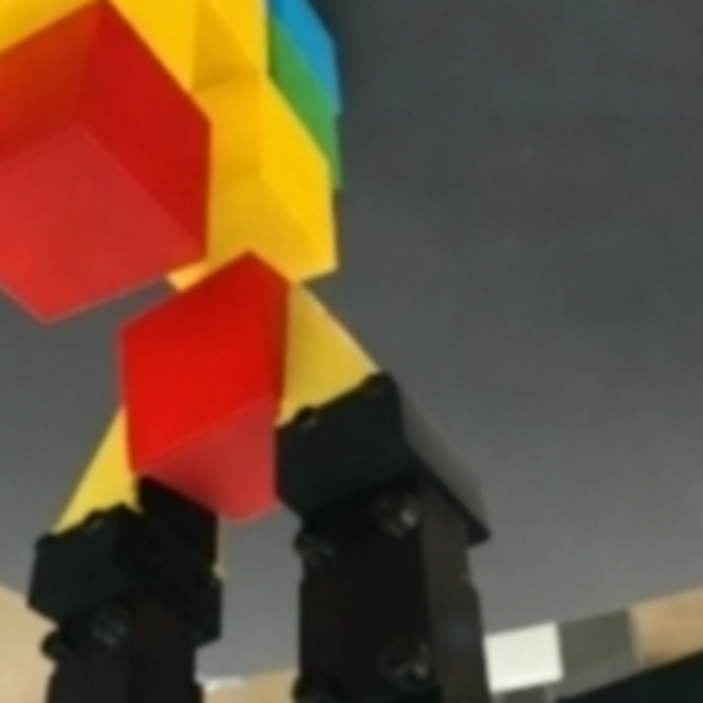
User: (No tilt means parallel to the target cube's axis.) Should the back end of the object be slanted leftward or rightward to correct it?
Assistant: It should be slanted leftward.
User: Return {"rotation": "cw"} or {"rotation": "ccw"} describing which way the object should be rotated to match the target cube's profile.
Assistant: {"rotation": "cw"}
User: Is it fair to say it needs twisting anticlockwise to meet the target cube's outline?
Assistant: No
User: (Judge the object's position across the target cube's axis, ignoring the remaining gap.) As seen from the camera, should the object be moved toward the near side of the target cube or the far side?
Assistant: near
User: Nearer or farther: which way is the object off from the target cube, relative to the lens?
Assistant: Farther
